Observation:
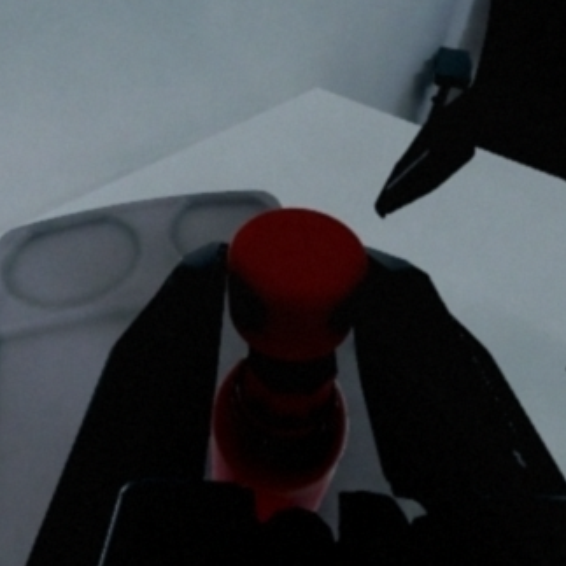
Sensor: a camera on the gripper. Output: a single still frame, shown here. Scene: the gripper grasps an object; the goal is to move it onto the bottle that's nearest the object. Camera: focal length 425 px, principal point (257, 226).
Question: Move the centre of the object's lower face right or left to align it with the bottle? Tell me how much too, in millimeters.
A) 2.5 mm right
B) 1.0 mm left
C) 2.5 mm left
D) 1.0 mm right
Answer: A
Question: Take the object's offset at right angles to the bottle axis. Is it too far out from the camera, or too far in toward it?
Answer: Too far out from the camera, 1.9 mm.
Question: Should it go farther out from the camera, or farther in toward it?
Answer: Farther in toward the camera, 1.9 mm.
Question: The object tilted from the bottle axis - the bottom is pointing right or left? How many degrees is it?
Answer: Right, 1°
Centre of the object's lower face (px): (290, 306)
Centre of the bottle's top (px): (292, 351)
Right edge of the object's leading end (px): (353, 318)
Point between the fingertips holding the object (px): (291, 251)
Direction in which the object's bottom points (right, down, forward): [-0.04, 0.75, 0.66]
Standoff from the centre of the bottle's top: 16.0 mm
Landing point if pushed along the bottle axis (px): (284, 343)
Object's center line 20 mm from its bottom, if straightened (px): (300, 247)
